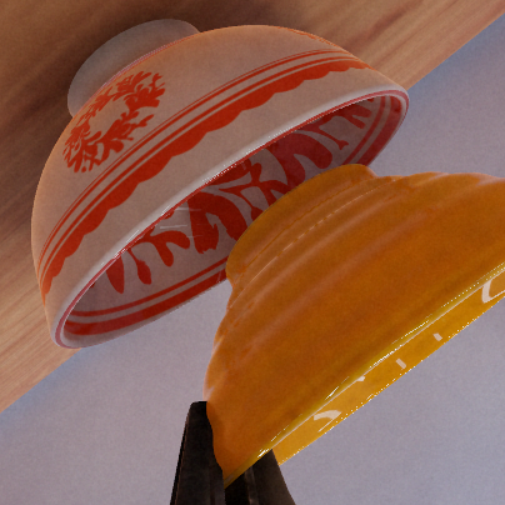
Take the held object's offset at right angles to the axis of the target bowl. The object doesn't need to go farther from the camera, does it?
No, it doesn't.
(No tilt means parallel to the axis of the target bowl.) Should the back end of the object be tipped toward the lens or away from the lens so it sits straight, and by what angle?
Away from the lens, 12°
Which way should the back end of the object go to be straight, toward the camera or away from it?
Away from the camera, by 12°.
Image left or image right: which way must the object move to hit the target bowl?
Image left
